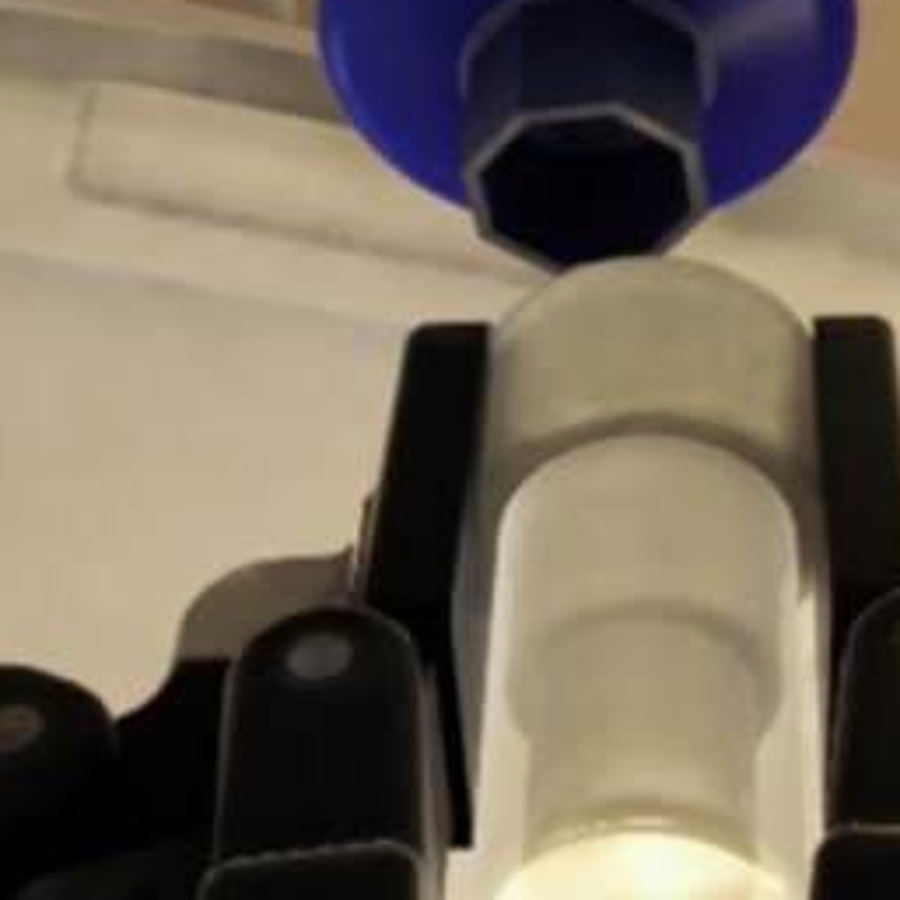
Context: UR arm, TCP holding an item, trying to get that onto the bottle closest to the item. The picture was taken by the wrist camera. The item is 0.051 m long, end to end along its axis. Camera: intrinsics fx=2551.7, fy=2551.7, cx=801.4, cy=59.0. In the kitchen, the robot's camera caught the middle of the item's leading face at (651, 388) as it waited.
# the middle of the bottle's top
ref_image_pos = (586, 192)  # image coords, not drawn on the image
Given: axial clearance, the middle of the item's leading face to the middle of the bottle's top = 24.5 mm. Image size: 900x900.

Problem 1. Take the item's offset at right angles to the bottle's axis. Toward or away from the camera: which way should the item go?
Away from the camera
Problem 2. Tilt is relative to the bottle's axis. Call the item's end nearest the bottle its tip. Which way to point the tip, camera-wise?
Toward the camera.
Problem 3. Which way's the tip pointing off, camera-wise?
Away from the camera.
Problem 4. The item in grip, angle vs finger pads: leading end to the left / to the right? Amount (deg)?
0 degrees
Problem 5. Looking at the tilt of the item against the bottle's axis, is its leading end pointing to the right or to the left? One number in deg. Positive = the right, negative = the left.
1
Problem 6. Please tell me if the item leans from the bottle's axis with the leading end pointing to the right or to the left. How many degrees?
1 degree right
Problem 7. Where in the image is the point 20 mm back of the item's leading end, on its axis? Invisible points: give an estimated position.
(647, 572)
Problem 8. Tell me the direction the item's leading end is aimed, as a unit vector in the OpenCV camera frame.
[-0.03, -0.57, 0.82]
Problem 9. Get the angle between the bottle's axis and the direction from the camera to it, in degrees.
45
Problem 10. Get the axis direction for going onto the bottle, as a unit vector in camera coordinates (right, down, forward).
[-0.05, -0.67, 0.74]
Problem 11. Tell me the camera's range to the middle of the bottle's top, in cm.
22.5 cm
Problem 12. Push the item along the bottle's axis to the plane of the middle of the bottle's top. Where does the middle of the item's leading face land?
(649, 174)
